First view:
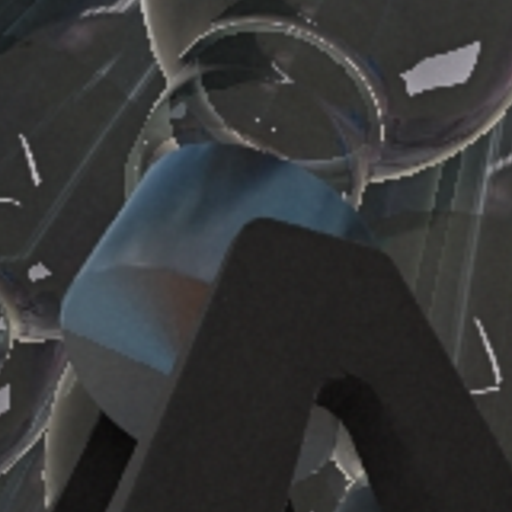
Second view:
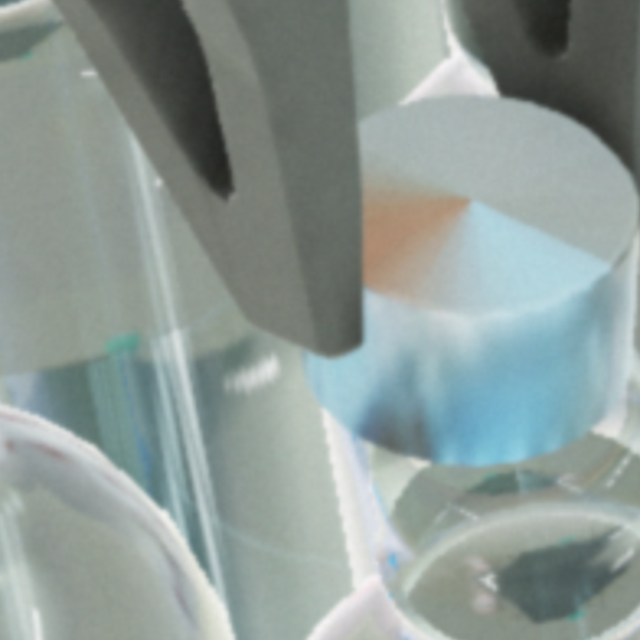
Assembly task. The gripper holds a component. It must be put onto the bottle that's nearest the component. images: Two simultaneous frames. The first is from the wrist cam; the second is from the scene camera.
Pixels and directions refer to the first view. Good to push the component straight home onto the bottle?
No. Tilt the component's rear end 3.4 degrees right and 8.3 degrees to the near side, pivoting on its leading end. Shift the component 0.45 cm left. Then guide it straight on.
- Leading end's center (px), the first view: (258, 250)
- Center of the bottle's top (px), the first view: (230, 208)
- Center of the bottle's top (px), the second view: (509, 407)
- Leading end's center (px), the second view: (465, 352)
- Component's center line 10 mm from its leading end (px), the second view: (469, 262)
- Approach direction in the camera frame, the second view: [0.13, 0.68, 0.72]
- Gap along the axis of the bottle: 0.39 cm
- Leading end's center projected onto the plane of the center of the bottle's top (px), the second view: (471, 384)
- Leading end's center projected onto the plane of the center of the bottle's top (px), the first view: (268, 226)
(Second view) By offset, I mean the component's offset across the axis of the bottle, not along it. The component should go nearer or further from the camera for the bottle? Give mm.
Nearer, 3.4 mm.
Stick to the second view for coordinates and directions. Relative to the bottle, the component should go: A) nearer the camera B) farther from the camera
A
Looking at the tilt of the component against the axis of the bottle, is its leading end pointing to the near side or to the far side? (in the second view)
Near side
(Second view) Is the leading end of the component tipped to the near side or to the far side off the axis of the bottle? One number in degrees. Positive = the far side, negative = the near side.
-2.5
